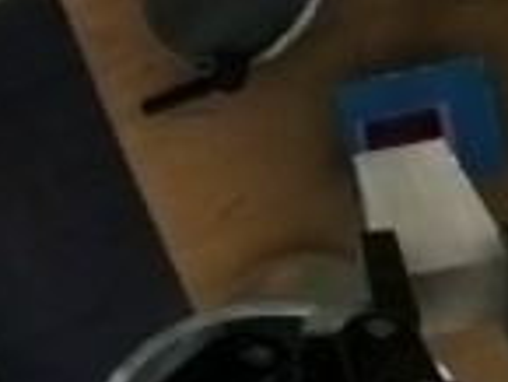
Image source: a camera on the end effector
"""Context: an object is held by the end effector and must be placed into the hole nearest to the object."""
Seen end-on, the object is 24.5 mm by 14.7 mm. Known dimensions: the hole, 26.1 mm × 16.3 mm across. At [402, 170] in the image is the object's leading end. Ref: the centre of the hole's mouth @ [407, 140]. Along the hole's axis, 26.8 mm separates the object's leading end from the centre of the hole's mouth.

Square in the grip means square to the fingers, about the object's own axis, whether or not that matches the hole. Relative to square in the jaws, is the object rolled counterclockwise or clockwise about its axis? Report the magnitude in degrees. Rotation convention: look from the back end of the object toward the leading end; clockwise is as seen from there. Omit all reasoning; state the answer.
Counterclockwise, 8°

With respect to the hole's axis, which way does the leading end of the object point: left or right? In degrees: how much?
Left, 5°

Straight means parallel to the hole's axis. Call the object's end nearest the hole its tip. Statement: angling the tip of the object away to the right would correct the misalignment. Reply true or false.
true

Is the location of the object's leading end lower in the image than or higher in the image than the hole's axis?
Lower

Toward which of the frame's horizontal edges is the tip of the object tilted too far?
Toward the top edge
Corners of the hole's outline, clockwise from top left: [360, 123], [443, 105], [454, 156], [371, 174]
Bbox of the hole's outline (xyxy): [360, 105, 454, 174]
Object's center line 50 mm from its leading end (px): [433, 246]
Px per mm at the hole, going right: 3.3
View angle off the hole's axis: 5°
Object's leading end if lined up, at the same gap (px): [412, 147]
